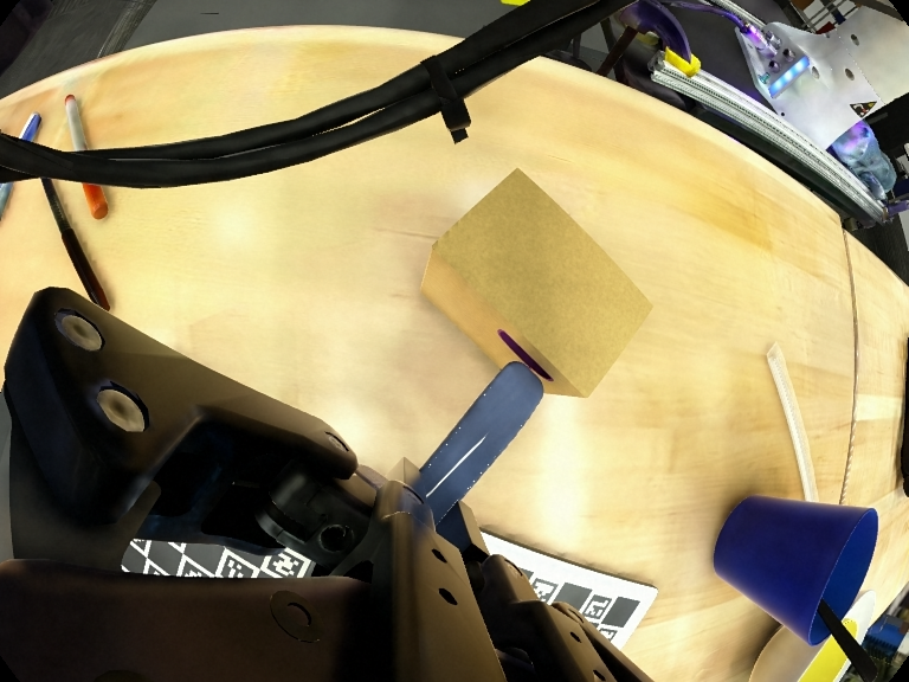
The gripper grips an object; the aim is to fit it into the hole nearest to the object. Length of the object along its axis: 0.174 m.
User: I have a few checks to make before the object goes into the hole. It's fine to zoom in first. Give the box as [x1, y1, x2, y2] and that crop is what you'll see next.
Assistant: [420, 310, 640, 530]
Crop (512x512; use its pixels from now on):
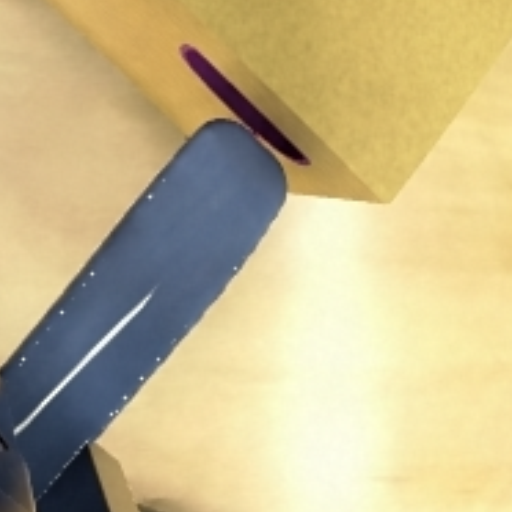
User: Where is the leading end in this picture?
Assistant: (259,141)
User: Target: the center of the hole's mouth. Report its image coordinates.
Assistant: (240,107)
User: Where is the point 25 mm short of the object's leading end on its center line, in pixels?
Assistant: (157,270)
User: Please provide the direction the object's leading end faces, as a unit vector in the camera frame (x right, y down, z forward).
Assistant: [0.63, -0.70, 0.33]
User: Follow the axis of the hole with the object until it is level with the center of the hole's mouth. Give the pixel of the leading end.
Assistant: (268,130)
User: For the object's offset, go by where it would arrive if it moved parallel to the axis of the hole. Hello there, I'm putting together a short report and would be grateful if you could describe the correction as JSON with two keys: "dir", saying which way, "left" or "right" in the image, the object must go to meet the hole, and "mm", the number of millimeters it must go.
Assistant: {"dir": "left", "mm": 5.5}
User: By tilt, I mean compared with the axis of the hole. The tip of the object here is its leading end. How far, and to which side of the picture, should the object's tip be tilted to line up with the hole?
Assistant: 3° to the right
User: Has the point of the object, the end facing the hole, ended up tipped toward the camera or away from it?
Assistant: Away from it
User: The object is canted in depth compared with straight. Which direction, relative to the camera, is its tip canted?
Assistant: Away from the camera
